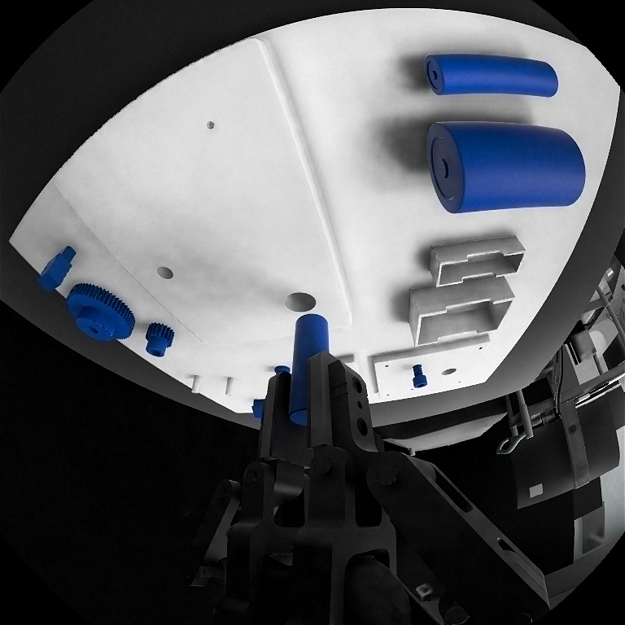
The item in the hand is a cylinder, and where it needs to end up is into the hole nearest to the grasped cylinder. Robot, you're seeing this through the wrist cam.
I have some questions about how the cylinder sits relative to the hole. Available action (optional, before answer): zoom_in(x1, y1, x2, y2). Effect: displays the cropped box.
zoom_in(250, 250, 380, 380)
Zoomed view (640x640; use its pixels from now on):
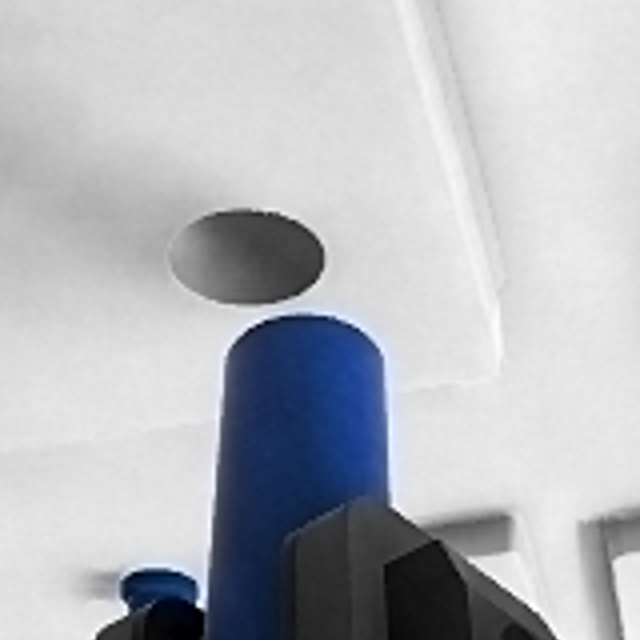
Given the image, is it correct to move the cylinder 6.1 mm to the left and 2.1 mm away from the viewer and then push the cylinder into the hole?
Not yet. Swing the cylinder's back end 11 deg away from the viewer, pivoting on its leading end. Then make that move, and push it straight in.
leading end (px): (305, 368)
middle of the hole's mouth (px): (246, 261)
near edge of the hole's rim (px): (245, 210)
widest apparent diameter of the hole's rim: 155 px
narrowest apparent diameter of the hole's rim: 96 px
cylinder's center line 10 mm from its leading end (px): (303, 444)
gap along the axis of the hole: 15.2 mm
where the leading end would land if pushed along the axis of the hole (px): (303, 249)
